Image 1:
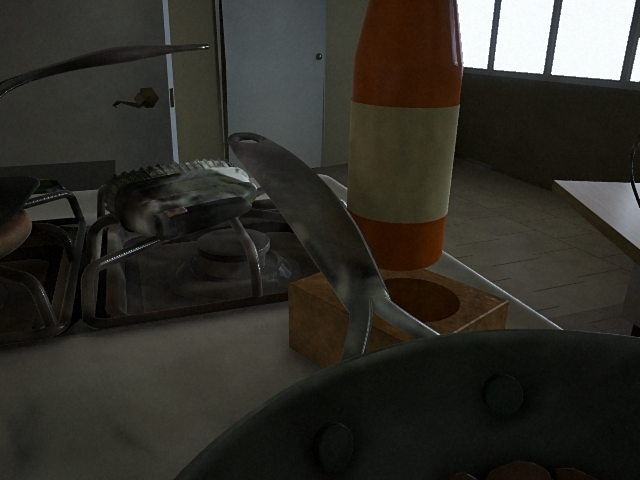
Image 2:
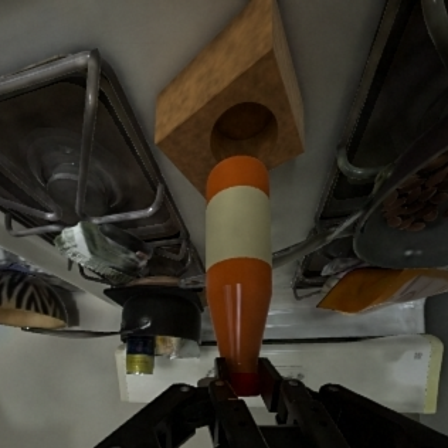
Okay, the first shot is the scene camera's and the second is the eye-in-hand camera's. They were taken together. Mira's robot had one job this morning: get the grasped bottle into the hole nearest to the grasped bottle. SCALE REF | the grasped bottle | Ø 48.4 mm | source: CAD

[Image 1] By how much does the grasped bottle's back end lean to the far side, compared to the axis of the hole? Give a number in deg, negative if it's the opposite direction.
-0.4
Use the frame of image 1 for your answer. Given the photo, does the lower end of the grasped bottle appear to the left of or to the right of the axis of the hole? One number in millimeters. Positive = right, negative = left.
-10
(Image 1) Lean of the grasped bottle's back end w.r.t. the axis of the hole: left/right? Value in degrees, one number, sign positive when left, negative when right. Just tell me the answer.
-0.9
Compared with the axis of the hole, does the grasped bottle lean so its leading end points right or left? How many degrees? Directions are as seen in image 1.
0.9° left
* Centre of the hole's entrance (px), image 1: (410, 298)
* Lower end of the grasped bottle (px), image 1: (392, 254)
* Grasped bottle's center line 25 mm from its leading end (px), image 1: (396, 206)
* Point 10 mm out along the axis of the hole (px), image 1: (411, 280)
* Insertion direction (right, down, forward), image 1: [-0.01, 0.93, 0.36]
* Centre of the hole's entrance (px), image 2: (243, 141)
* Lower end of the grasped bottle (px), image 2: (237, 182)
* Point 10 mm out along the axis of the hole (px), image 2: (243, 153)
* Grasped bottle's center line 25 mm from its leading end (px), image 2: (237, 212)
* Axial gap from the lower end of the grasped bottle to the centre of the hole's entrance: 24 mm
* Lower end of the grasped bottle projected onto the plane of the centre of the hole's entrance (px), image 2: (237, 154)
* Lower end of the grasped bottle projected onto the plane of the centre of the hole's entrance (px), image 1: (390, 296)
